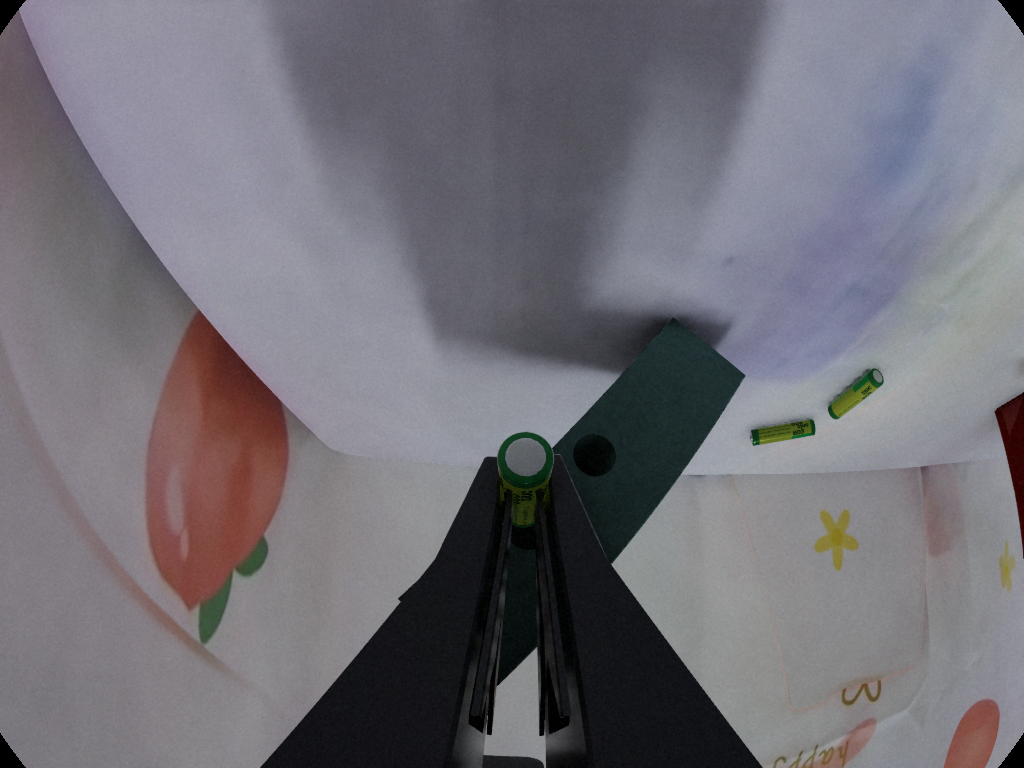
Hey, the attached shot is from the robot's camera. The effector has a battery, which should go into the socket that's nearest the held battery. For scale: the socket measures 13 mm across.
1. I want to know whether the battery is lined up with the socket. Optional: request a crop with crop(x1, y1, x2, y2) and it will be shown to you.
crop(460, 440, 580, 560)
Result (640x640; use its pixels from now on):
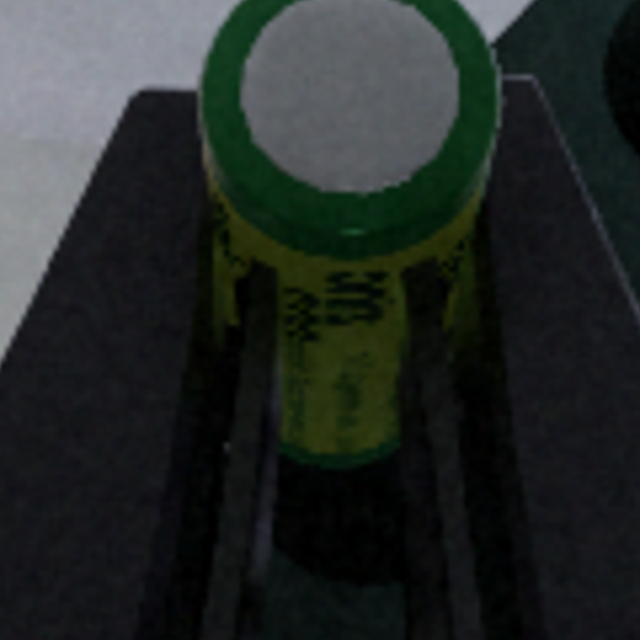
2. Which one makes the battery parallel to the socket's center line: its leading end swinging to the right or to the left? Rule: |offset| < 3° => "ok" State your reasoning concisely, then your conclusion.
Leading end at [334, 376]
30 mm back along its center line: [344, 207]
If it were straight, that would be at [398, 225]
The difference has a component of 53.3 px to the left
At about 25.54 px/mm, that's 53.3 / 25.54 = 2.1 mm
Its back end leans asin(2.1 / 30) = 4° that way, so its leading end points to the right
Final answer: Left
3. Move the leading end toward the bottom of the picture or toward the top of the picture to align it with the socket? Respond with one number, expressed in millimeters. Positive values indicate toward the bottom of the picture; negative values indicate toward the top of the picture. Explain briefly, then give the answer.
Leading end at [334, 376], socket at [366, 460]
Gap along the axis ≈ 0.2 mm
Pushed straight in, it lands at [334, 376]
Its miss has a component of 83.7 px toward the top of the picture
Scale that way ≈ 18.94 px/mm
Offset = 83.7 / 18.94 = 4.4 mm
Final answer: 4.4
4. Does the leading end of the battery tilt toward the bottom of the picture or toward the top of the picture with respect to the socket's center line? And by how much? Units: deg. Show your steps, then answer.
Leading end at [334, 376]
30 mm back along its center line: [344, 207]
If it were straight, that would be at [398, 225]
The difference has a component of 18.1 px toward the top of the picture
At about 24.54 px/mm, that's 18.1 / 24.54 = 0.7 mm
Its back end leans asin(0.7 / 30) = 1° that way, so its leading end points toward the bottom of the picture
Final answer: Down, 1°
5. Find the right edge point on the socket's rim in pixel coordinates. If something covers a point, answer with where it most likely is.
[494, 459]
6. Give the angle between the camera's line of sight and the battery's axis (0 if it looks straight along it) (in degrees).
13°
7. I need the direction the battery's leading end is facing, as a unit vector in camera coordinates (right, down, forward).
[0.01, 0.50, 0.87]
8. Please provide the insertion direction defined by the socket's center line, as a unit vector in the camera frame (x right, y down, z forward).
[-0.06, 0.47, 0.88]
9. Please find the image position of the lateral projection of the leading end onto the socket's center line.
[367, 460]
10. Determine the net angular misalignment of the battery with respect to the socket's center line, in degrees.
4°
